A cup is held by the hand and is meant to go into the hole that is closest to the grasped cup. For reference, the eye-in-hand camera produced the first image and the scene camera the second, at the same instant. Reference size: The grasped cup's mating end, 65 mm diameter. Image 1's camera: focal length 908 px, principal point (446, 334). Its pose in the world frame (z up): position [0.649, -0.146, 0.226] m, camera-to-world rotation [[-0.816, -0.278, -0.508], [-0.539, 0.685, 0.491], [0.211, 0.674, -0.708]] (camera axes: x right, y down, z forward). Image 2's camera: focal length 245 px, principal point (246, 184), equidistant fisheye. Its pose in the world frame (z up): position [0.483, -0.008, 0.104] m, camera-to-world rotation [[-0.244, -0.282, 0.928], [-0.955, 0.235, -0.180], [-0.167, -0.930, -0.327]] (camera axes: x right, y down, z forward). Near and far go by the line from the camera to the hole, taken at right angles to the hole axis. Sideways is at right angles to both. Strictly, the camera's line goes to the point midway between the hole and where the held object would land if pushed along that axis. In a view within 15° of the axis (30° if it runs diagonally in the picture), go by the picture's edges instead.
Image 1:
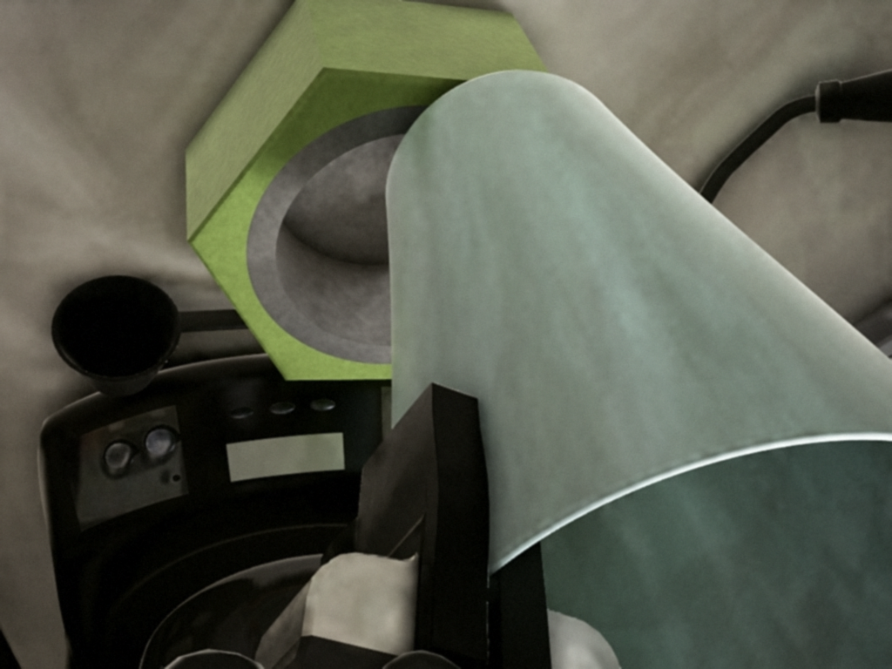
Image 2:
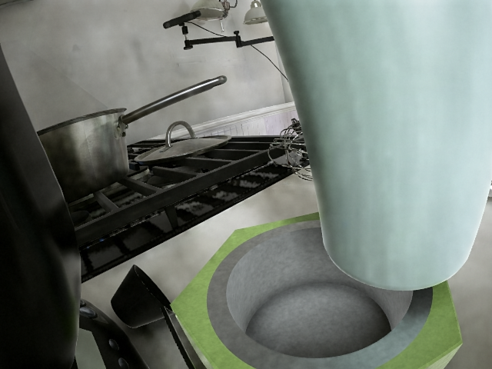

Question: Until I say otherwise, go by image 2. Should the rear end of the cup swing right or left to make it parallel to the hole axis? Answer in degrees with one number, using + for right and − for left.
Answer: 1

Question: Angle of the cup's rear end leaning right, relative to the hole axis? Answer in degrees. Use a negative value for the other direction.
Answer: -1

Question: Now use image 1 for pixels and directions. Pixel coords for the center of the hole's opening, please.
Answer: (409, 249)

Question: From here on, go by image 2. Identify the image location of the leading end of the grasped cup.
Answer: (396, 243)

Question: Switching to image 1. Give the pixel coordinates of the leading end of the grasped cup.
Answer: (503, 178)

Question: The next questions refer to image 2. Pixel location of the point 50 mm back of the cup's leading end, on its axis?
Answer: (399, 106)

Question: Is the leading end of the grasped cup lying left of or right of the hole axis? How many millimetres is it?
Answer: right, 28 mm

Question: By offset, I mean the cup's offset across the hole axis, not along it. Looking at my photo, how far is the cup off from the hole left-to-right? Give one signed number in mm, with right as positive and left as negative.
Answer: +28 mm

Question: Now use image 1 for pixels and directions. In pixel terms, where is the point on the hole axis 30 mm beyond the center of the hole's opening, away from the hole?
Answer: (432, 327)

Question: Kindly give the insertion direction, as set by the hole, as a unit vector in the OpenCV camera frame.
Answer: [-0.21, -0.67, 0.71]

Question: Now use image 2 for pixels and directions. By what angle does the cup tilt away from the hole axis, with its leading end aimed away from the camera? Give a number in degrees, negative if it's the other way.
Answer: -3

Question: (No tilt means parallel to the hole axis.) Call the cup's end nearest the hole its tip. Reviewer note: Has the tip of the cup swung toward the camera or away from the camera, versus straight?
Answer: The tip has swung 3° toward the camera.

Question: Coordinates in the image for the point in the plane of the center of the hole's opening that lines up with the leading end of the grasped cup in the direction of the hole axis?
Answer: (394, 254)

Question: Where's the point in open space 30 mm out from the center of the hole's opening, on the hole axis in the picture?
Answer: (317, 200)

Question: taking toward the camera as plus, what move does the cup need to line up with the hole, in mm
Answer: +15 mm

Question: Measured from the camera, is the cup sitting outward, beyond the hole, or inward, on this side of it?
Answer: Outward

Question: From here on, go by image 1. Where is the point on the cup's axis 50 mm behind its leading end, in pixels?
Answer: (560, 305)

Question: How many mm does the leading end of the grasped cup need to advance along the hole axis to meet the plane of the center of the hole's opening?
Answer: 5 mm

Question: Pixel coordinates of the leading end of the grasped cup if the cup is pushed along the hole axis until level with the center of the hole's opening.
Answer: (498, 166)

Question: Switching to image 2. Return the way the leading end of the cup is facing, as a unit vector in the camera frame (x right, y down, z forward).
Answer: [0.16, 0.95, 0.27]

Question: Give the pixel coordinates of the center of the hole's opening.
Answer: (319, 275)

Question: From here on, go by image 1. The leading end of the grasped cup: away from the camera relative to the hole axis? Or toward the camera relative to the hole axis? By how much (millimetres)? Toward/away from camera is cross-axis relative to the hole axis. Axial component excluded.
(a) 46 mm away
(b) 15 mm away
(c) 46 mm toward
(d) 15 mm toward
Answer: d

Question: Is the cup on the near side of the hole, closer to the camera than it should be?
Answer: Yes

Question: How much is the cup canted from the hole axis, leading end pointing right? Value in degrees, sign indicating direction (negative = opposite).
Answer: 1
